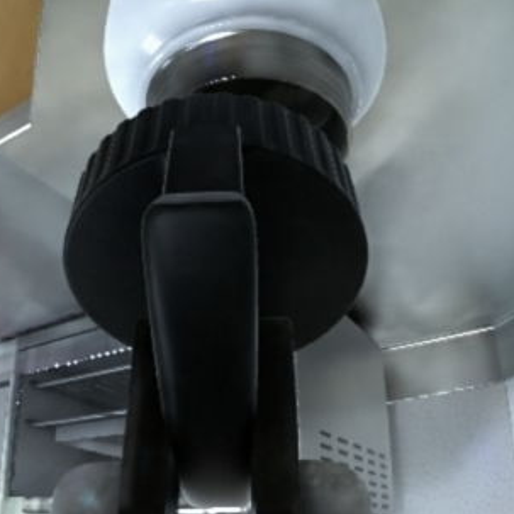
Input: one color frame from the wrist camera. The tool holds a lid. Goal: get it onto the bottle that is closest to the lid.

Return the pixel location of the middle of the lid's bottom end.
(216, 217)
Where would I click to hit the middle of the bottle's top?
(251, 148)
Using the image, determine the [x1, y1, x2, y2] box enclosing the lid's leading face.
[78, 90, 354, 311]
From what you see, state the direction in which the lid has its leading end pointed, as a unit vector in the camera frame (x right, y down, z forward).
[0.03, -0.72, 0.69]
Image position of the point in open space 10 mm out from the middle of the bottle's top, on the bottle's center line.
(253, 177)
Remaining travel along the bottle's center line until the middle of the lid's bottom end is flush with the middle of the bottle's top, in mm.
26.6 mm
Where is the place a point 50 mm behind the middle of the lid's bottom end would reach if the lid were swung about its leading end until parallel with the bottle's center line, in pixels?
(217, 418)
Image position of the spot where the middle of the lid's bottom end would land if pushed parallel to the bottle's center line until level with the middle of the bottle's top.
(214, 135)
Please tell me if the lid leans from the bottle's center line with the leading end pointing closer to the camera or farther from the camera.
farther
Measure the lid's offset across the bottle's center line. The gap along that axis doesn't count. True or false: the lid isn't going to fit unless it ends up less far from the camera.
False
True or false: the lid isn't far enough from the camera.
True
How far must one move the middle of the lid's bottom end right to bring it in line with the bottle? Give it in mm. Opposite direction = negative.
+10.0
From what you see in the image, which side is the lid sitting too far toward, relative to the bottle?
The left
